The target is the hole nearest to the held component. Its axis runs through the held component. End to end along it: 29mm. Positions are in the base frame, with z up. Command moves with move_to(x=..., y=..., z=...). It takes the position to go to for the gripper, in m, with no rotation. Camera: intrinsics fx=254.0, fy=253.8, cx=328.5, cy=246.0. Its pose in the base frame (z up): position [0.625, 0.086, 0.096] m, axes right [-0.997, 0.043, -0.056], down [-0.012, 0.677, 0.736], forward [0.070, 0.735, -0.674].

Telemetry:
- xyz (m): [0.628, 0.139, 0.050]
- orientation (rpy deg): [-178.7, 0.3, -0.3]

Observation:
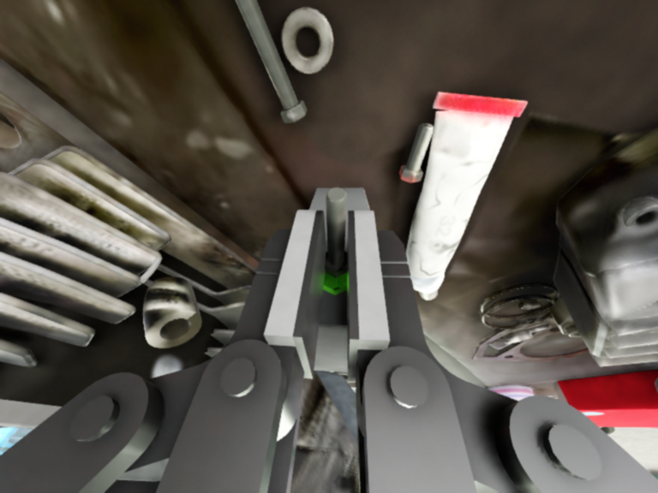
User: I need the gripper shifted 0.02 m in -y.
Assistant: move_to(x=0.628, y=0.119, z=0.050)
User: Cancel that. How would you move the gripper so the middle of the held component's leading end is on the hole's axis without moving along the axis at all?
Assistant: move_to(x=0.628, y=0.139, z=0.052)
